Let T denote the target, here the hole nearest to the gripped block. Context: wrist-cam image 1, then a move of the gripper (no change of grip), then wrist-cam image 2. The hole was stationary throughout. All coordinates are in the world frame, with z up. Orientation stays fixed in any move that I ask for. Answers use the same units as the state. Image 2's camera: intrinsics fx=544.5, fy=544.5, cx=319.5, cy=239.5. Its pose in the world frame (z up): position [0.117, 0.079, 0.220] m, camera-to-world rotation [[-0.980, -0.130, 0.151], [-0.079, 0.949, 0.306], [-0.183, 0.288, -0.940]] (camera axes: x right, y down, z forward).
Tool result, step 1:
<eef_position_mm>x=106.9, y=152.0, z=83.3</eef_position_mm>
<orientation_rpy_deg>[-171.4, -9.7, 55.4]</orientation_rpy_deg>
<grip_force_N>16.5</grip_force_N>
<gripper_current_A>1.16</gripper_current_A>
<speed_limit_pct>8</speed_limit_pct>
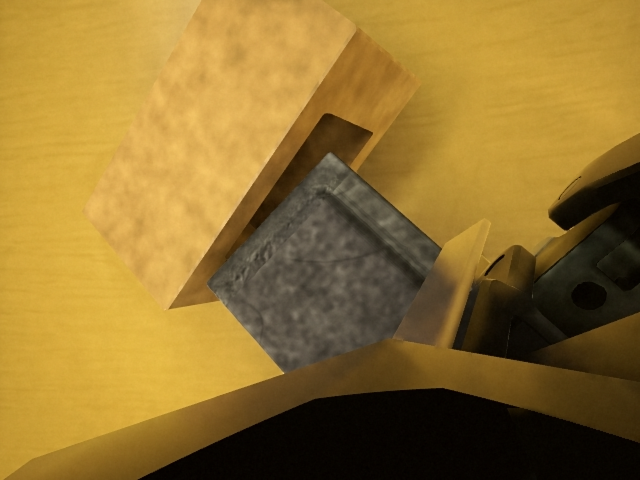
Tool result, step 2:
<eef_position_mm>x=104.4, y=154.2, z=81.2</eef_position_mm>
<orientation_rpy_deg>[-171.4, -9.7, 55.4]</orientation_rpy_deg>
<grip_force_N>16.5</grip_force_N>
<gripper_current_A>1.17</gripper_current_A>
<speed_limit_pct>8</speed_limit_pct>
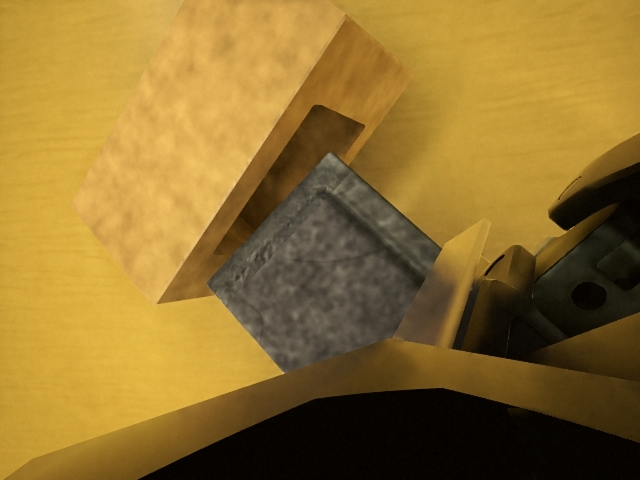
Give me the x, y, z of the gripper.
x=104.4, y=154.2, z=81.2

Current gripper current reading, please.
1.17 A
